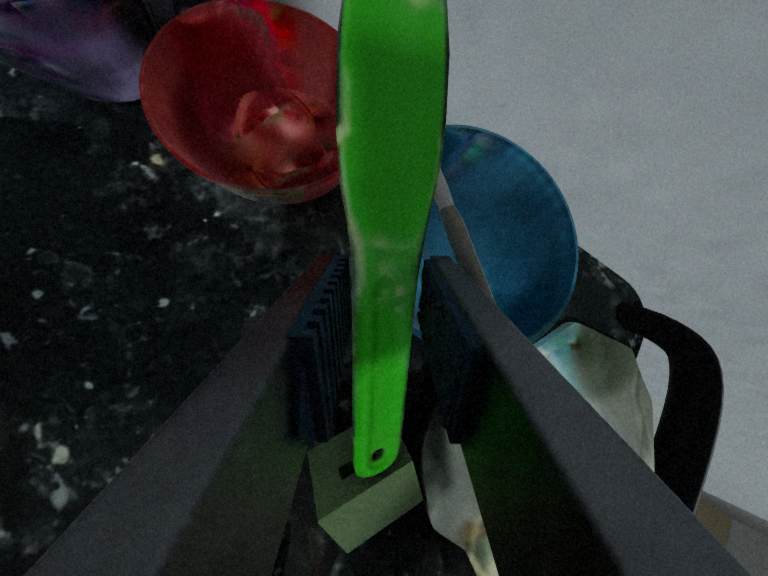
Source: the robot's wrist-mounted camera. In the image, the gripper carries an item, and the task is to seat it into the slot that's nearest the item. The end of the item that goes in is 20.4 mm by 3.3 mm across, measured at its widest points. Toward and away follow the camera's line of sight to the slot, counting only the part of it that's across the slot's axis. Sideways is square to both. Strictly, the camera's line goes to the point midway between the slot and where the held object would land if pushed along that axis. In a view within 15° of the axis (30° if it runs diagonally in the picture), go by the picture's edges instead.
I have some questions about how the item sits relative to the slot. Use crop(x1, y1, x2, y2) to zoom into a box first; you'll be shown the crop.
crop(240, 330, 460, 550)
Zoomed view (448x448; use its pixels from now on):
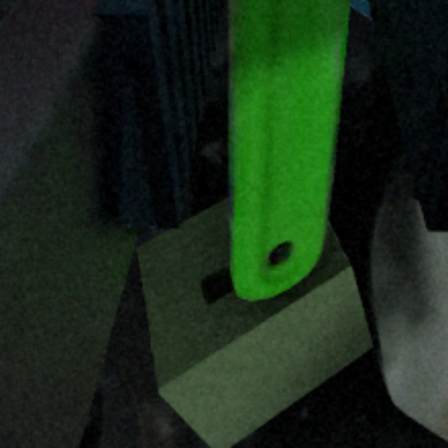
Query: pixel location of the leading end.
(278, 286)
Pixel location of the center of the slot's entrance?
(251, 264)
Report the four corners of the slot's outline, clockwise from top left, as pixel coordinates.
(199, 280), (292, 225), (302, 248), (205, 307)
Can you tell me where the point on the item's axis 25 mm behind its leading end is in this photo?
(283, 193)
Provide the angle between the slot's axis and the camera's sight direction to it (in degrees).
28
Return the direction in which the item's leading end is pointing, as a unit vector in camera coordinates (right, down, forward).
[-0.05, 0.94, 0.33]
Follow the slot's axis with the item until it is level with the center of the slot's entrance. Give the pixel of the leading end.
(281, 292)
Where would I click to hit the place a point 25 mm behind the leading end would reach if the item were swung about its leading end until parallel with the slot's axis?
(249, 221)
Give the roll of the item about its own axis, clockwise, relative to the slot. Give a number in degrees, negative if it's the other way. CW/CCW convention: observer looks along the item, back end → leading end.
-3
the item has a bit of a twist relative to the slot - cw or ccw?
ccw
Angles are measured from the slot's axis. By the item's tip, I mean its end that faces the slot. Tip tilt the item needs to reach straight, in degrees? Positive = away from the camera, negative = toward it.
+3°
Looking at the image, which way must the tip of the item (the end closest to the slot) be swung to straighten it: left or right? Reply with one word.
right
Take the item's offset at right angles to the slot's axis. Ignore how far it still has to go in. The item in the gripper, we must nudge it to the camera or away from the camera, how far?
Away from the camera, 8.2 mm.
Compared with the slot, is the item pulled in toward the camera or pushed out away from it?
Pulled in
